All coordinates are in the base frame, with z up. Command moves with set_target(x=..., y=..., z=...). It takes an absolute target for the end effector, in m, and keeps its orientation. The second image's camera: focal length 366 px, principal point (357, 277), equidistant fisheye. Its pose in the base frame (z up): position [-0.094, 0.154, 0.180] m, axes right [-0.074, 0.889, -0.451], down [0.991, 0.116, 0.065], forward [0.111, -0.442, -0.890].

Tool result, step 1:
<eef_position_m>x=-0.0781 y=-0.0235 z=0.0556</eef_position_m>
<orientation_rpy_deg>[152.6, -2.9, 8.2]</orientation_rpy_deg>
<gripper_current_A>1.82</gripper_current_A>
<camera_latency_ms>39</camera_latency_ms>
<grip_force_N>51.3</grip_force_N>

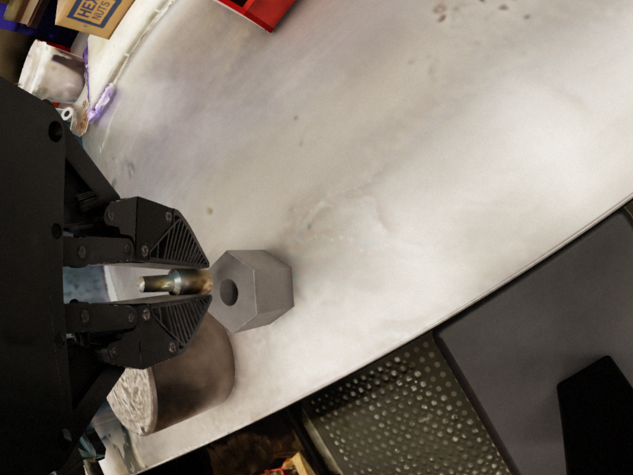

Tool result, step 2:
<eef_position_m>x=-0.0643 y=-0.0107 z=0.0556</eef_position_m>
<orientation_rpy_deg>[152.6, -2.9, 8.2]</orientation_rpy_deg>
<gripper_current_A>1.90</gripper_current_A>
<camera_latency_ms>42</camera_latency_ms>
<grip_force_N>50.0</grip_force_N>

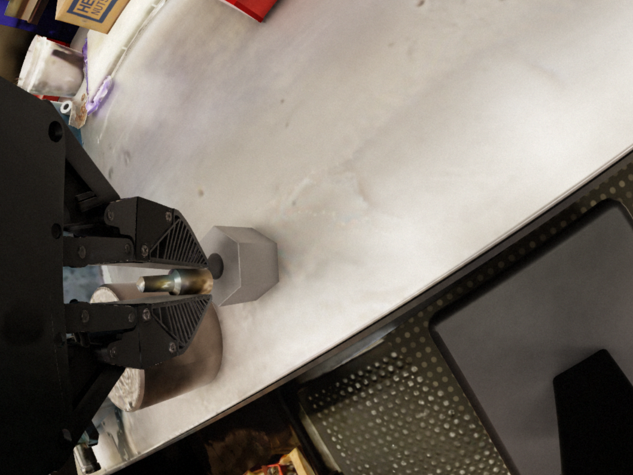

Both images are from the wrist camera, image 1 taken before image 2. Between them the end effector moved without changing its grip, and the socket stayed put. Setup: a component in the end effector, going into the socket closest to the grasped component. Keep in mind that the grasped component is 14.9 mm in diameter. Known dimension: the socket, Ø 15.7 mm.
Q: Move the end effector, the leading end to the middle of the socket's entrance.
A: set_target(x=-0.0722, y=-0.0146, z=0.0449)
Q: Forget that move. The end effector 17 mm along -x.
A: set_target(x=-0.0813, y=-0.0107, z=0.0556)
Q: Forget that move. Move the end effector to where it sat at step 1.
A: set_target(x=-0.0781, y=-0.0235, z=0.0556)
